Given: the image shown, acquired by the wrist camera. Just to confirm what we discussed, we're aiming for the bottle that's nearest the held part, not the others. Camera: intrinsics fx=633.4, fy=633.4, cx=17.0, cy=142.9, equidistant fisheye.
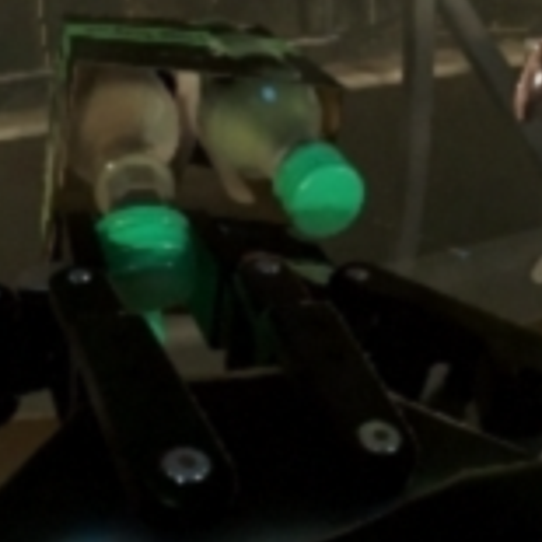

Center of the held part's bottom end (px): (138, 233)
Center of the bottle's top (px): (140, 213)
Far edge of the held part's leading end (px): (146, 257)
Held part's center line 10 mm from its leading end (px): (143, 267)
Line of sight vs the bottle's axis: 30 degrees
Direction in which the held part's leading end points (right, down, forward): [0.00, -0.77, 0.64]
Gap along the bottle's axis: 28.4 mm
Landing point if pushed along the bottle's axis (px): (127, 182)
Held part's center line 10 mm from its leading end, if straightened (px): (143, 254)

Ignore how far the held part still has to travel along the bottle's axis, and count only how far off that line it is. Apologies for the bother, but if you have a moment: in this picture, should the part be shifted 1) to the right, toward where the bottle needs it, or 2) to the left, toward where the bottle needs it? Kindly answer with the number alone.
1

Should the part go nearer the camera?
No

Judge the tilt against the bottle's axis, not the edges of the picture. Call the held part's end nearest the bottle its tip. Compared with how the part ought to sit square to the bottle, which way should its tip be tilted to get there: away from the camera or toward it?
Away from the camera

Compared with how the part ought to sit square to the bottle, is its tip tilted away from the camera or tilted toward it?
Toward it
